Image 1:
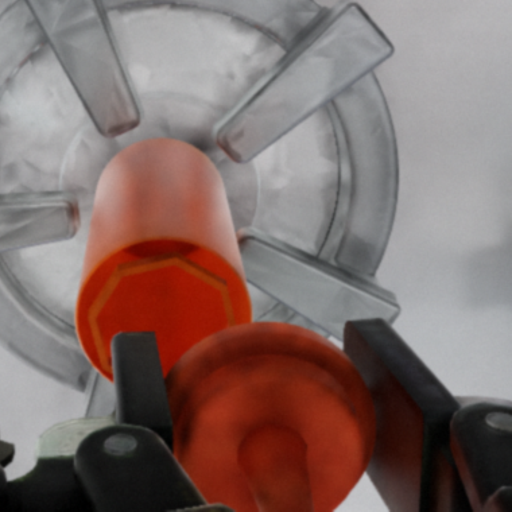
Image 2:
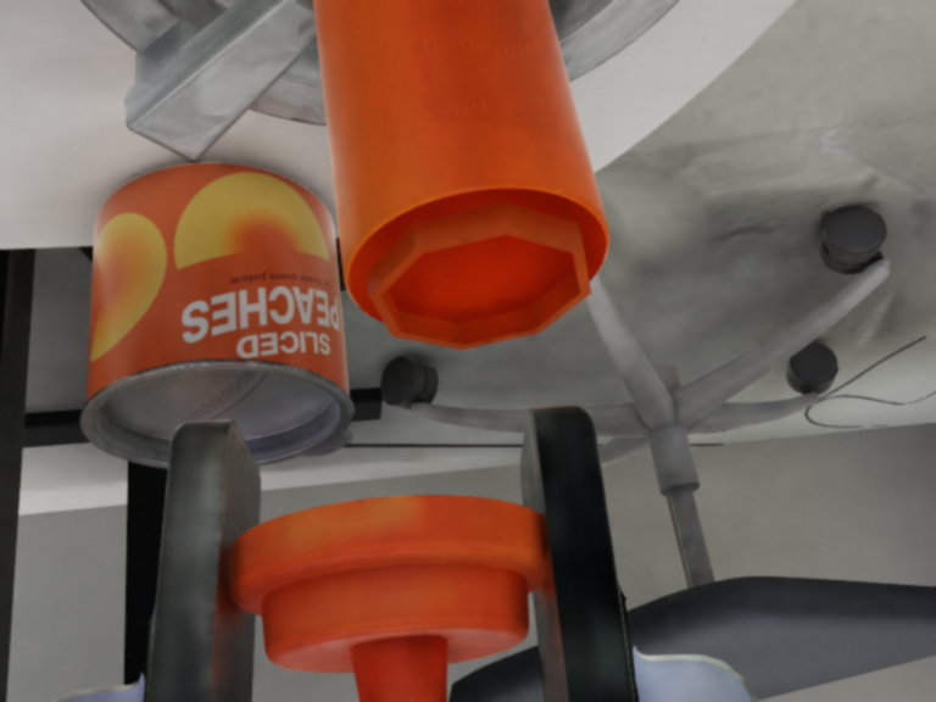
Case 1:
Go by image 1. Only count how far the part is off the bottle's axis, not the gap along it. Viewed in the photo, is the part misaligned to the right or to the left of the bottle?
Right
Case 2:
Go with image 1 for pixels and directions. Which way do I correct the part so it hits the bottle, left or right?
left
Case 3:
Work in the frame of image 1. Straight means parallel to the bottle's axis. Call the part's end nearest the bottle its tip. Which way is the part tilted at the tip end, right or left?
Left
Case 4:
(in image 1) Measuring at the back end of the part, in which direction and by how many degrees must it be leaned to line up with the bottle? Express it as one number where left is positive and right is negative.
+4°
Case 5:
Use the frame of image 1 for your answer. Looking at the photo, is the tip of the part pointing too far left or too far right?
It's pointing too far left.
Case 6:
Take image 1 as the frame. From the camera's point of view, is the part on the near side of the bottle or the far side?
The far side.
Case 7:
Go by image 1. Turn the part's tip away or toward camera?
toward
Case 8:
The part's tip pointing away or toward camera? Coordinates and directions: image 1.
away
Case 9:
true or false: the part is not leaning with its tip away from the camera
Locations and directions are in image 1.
false
